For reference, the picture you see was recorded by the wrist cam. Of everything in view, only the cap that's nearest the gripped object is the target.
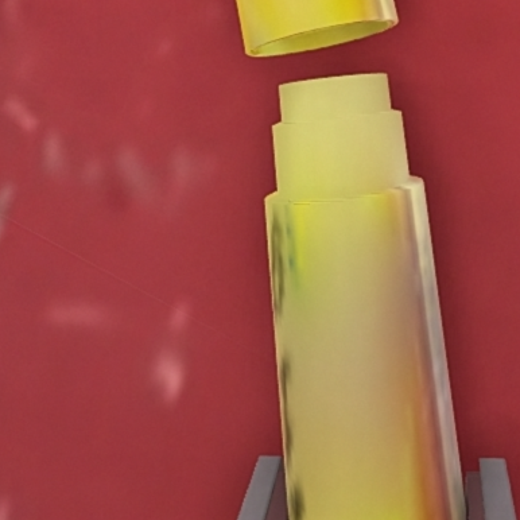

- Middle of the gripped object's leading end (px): (333, 80)
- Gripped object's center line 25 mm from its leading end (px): (350, 247)
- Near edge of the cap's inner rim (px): (321, 28)
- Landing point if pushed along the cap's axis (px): (324, 39)
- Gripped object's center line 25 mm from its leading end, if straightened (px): (367, 244)

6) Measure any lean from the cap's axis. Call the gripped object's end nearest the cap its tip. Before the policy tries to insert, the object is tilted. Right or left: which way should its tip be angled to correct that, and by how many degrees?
Left, 5.9 degrees

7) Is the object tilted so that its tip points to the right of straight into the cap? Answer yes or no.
yes

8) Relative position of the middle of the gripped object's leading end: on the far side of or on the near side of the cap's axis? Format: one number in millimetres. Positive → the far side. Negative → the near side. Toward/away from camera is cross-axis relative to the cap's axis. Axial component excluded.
2.2
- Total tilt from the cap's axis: 5.9°
